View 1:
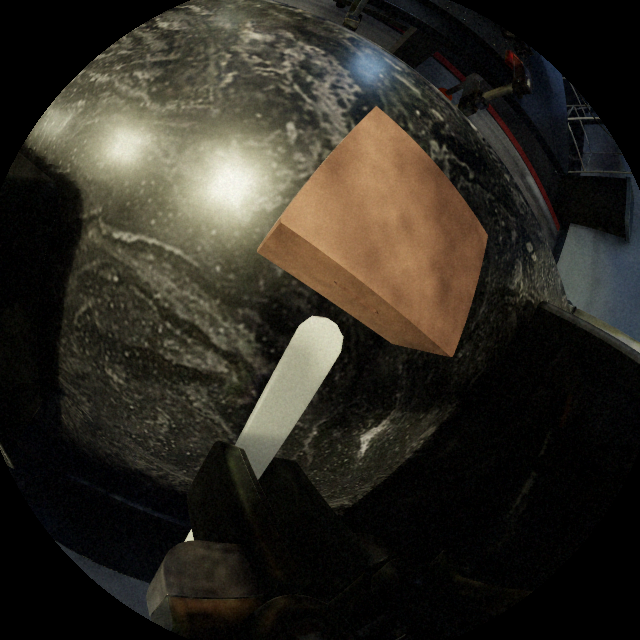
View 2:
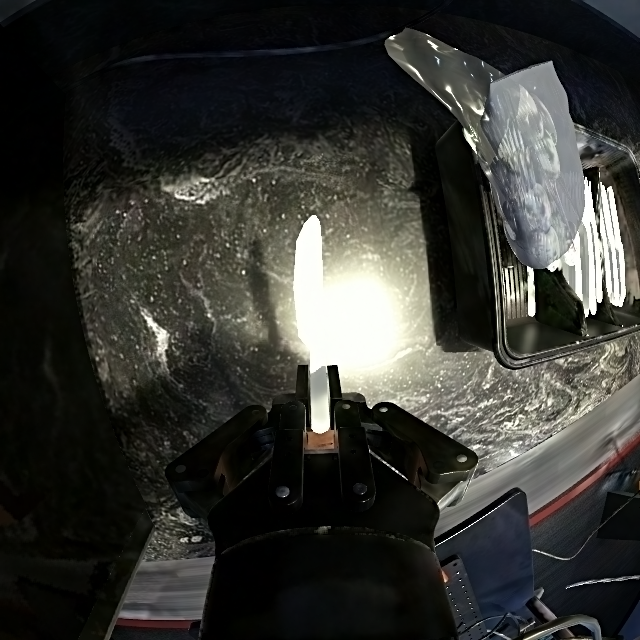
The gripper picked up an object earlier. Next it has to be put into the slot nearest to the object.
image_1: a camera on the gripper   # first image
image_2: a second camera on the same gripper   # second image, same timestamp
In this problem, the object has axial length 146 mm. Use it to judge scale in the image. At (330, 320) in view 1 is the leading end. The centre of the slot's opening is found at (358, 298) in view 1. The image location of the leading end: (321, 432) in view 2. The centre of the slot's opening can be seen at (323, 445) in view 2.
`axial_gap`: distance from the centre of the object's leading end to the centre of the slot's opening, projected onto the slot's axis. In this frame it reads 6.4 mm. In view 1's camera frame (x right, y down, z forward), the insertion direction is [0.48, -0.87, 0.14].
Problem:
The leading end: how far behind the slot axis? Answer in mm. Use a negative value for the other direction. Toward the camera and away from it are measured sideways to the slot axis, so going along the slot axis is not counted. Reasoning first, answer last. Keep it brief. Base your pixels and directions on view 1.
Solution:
View 1: leading end at (330, 320), slot at (358, 298)
View 2: leading end at (321, 432), slot at (323, 445)
Let g be the gap along the axis, d the offset away from view 1's camera, and s the offset to the right in view 1
s ≈ -3.2 mm
In view 1 it looks 7.8 mm out along the axis: 0.96 g + 0.29 d + 0.01 s = 7.8
In view 2 it looks -0.6 mm across the axis (right is positive): -0.56 d - 0.83 s = -0.6
Solving: g = 6.4 mm, d = 5.8 mm
So: +5.8
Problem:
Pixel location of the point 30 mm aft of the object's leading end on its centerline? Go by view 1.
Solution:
(271, 427)
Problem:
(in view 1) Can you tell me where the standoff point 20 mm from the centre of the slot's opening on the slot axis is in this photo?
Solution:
(315, 379)
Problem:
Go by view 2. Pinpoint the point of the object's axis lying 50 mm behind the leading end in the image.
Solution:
(316, 375)
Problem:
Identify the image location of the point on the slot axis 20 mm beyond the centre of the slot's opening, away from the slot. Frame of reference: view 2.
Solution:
(321, 425)
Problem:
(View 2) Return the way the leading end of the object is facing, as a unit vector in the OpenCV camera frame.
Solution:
[0.06, 0.90, 0.42]
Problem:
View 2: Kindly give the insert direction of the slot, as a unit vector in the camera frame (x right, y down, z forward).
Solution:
[0.06, 0.90, 0.43]
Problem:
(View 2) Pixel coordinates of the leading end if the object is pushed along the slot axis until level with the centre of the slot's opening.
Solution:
(322, 438)
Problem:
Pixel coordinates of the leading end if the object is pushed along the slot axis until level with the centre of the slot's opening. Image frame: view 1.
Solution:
(342, 298)
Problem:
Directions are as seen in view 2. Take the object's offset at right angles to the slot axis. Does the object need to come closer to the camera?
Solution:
Yes.
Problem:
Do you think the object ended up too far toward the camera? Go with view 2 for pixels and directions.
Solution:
No
